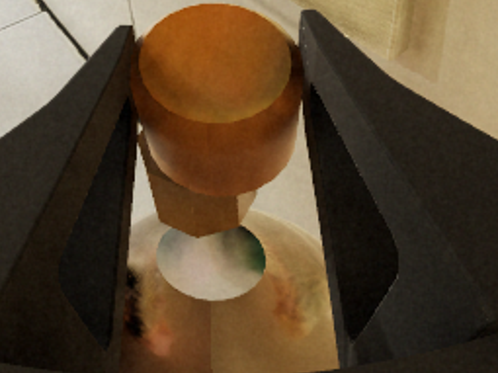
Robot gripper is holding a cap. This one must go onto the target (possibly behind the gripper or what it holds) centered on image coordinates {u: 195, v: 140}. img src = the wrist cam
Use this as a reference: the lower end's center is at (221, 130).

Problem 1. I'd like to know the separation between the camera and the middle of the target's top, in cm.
14.1 cm
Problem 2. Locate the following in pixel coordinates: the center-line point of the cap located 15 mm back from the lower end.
(222, 96)
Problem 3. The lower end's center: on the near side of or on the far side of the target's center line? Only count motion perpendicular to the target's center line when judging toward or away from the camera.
near side
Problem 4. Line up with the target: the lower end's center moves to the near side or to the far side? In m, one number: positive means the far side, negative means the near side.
0.0031
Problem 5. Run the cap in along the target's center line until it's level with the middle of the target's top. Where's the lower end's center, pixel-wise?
(222, 147)
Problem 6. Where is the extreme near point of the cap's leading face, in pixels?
(229, 197)
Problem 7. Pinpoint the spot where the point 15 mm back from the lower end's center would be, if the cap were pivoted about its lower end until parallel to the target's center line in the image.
(218, 87)
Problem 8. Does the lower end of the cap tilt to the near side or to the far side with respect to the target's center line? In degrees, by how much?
9.0° to the far side
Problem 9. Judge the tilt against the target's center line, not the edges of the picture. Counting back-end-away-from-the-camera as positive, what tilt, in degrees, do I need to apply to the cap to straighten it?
9.0 degrees
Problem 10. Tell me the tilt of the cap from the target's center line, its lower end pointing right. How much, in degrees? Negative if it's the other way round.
-2.5
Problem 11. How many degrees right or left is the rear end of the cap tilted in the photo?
2.5° right.
